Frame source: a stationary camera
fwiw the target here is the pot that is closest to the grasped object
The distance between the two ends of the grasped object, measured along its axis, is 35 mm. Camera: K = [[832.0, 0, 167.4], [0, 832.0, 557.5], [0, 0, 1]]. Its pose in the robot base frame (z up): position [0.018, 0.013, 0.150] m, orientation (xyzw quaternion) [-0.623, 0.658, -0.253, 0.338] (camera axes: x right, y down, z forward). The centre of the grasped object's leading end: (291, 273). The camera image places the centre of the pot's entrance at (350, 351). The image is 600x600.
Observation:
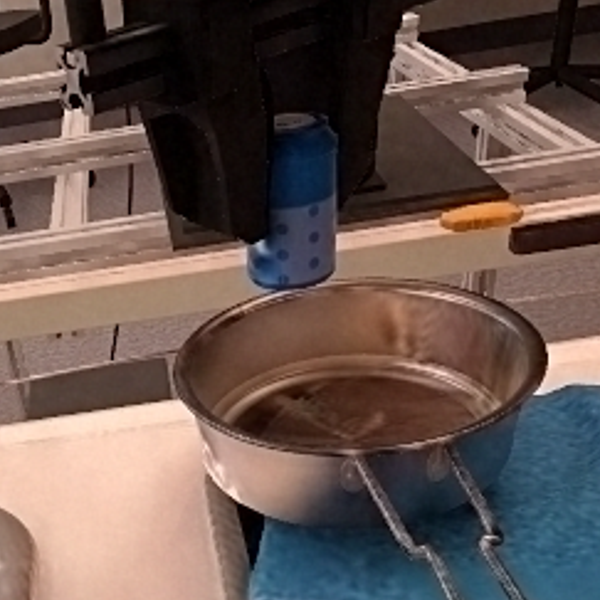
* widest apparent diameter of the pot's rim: 345 px
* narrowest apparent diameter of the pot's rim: 162 px
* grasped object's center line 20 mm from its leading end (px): (289, 190)
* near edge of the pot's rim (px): (356, 444)
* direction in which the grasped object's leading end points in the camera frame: [0.12, 0.75, 0.65]
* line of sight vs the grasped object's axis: 67 degrees
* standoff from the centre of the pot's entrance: 26.2 mm
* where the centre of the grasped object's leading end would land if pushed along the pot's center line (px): (294, 368)
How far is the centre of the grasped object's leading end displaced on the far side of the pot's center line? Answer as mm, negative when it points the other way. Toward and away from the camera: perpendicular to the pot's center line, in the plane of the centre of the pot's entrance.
-8.0
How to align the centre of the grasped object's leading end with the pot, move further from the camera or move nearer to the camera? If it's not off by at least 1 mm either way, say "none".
further
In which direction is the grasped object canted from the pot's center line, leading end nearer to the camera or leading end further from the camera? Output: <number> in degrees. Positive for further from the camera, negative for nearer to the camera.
1
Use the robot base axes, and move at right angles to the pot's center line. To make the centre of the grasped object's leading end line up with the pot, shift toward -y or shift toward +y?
-y
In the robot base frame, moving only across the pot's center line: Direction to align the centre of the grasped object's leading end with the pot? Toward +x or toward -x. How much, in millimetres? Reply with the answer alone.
6.0 mm +x
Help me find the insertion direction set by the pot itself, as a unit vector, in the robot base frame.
[0.00, 0.00, -1.00]
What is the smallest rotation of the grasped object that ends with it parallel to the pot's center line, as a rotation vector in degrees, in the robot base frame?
[0, 1, 0]
